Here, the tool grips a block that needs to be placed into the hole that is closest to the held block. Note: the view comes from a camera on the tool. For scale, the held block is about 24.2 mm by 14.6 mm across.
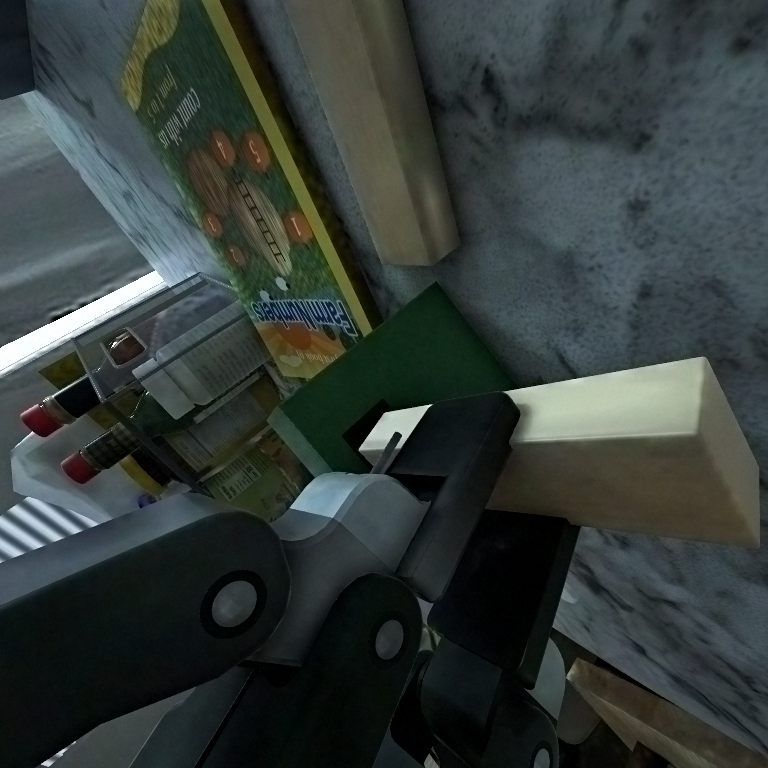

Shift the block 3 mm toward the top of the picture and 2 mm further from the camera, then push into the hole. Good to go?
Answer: No. Tilt the block's back end 15.4 deg nearer to the camera, pivoting on its leading end. Twist it 8.3 deg clockwise, as seen from its back end. Then make that move, and push it straight in.
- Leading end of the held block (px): (397, 458)
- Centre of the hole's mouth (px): (390, 450)
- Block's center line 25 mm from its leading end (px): (461, 457)
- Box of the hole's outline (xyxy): [341, 398, 436, 504]
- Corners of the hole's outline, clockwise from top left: (341, 435), (383, 398), (436, 463), (398, 504)
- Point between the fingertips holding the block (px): (507, 450)
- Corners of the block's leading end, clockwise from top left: (384, 411), (432, 465), (410, 504), (357, 450)
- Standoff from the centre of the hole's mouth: 9 mm
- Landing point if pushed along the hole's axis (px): (386, 458)
